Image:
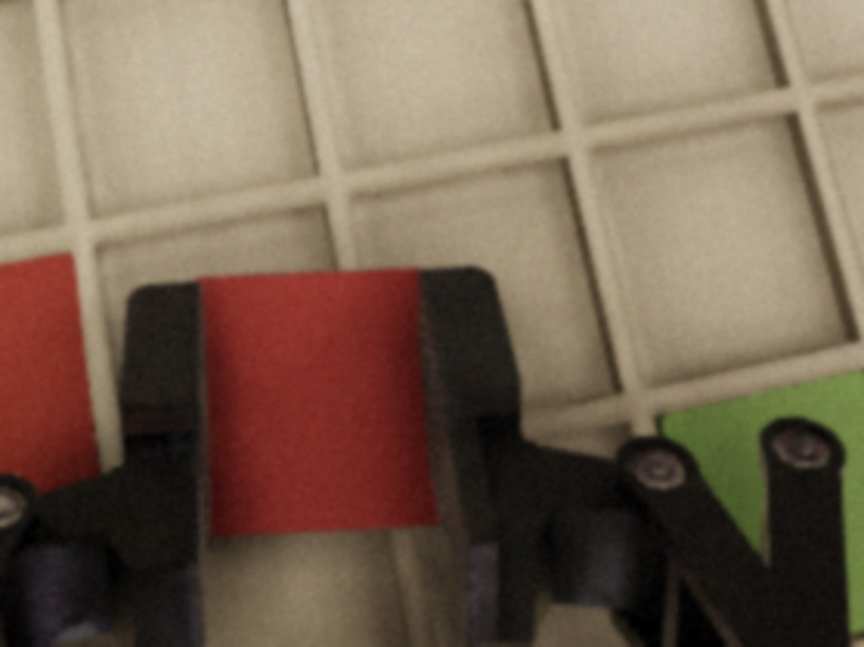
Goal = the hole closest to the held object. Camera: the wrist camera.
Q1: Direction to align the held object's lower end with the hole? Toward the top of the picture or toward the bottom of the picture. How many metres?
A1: Up, 0.0048 m
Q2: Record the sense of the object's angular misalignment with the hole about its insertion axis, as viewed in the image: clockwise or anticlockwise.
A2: clockwise
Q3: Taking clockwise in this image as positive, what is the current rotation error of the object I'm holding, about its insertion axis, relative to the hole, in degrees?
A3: +8°
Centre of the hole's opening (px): (232,347)
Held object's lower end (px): (313,395)
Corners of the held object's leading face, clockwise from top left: (192,276), (424,266), (440,519), (198,530)
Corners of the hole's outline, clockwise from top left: (93,246), (326,200), (374,450), (132,505)
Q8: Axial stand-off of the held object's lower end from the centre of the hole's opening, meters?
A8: Can't tell exactly when looking along the axis: roughly 0.0000 to 0.0170 m. A side view would help.
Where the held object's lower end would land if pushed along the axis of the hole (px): (310,394)
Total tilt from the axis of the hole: 7 degrees
